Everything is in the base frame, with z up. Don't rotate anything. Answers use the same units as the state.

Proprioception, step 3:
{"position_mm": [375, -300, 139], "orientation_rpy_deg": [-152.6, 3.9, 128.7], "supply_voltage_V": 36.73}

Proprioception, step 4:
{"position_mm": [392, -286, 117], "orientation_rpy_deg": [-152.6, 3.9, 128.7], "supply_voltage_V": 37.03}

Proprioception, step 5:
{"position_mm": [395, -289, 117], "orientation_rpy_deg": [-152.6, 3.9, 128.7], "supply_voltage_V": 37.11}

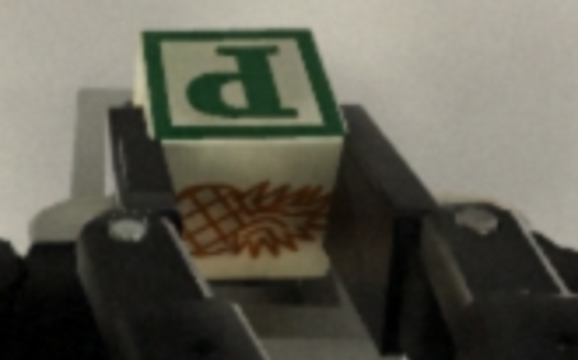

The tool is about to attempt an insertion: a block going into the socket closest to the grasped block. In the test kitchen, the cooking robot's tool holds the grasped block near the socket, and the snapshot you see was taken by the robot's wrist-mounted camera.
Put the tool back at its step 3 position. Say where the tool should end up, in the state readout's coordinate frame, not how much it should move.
[375, -300, 139]
